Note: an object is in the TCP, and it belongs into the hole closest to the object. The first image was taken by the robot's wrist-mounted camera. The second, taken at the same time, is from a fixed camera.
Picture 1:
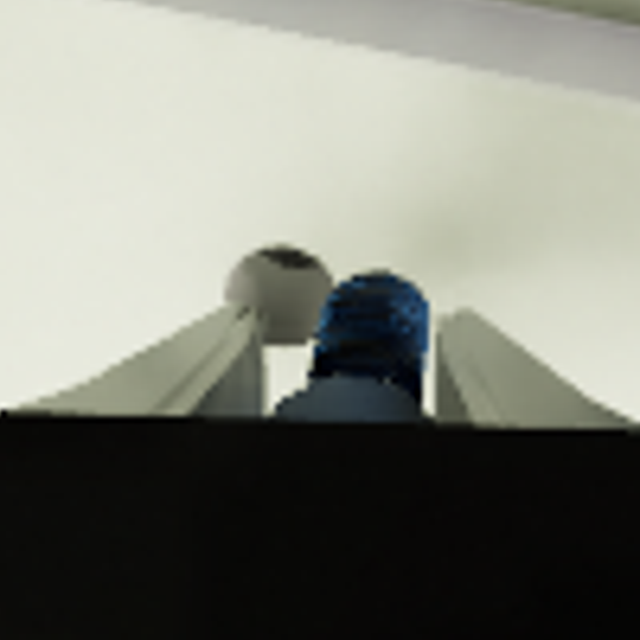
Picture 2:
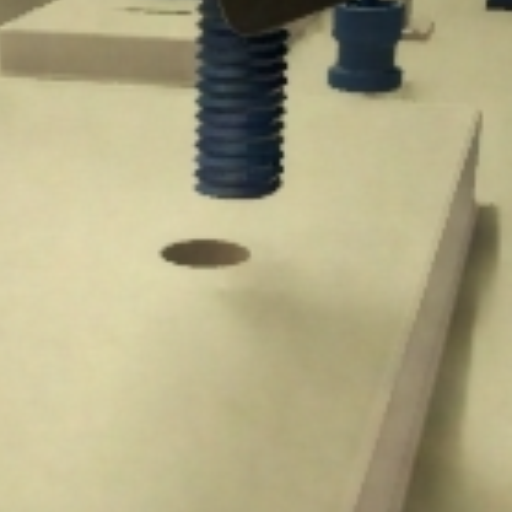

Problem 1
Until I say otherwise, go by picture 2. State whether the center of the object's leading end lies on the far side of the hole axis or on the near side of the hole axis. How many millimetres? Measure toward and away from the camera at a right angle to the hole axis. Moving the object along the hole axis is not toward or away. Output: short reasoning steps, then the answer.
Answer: Picture 2: leading end at [237, 189], hole at [205, 252]
Picture 1: leading end at [377, 316], hole at [281, 297]
Let g be the gap along the axis, d the offset away from picture 2's camera, and s the offset to the right in picture 2
s ≈ 3.0 mm
In picture 2 it looks 5.7 mm out along the axis: 0.95 g + 0.31 d = 5.7
In picture 1 it looks 7.4 mm across the axis (right is positive): -0.97 d - 0.26 s = 7.4
Solving: g = 8.8 mm, d = -8.4 mm
Final answer: Near side, 8.4 mm

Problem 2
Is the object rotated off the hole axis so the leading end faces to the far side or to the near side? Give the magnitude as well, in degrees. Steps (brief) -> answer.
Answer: If it were straight, the object would be seen about 75° from end-on
It's seen about 76° from end-on
Its back end leans 76 - 75 = 1° to the far side, so its leading end points to the near side
Final answer: Near side, 1 degree
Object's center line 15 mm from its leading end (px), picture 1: [359, 419]
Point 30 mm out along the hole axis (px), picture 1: [232, 510]
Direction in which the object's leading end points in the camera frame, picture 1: [0.10, -0.29, 0.95]
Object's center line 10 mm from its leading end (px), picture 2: [241, 75]
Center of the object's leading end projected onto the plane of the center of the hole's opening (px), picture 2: [235, 280]
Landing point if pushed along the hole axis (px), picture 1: [384, 263]

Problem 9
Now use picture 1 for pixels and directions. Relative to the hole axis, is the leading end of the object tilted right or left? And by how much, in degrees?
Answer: Right, 1 degree
